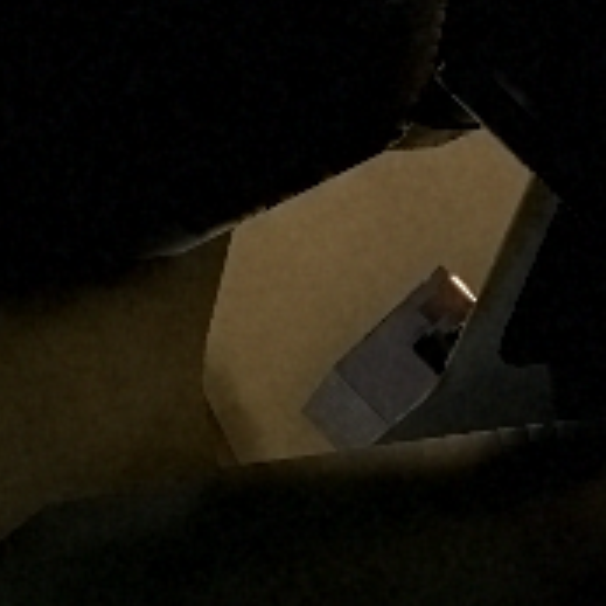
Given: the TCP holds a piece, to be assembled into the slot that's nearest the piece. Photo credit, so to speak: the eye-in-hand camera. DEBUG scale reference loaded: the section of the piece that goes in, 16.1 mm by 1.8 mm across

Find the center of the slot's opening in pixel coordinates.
(466, 380)
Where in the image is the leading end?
(453, 343)
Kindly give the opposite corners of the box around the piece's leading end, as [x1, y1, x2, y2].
[416, 304, 491, 382]
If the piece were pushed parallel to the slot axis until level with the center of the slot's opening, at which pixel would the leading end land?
(451, 345)
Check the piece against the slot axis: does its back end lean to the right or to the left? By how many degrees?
Hard to tell from this view: probably between 17° left and 18° right. A closer look or another angle would help.
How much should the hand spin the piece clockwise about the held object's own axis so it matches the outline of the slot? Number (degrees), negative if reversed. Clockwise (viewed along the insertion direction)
1
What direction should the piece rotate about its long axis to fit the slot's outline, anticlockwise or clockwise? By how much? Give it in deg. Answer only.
1° clockwise
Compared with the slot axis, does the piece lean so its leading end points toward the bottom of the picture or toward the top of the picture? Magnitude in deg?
Hard to tell from this view: probably between 30° up and 4° down. I'd look again from closer, or from another side.
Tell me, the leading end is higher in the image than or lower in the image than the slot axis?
higher
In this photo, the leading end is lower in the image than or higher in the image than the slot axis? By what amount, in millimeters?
5.5 mm higher
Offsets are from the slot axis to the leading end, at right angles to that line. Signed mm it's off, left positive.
2.3 mm
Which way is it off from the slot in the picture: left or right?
Left
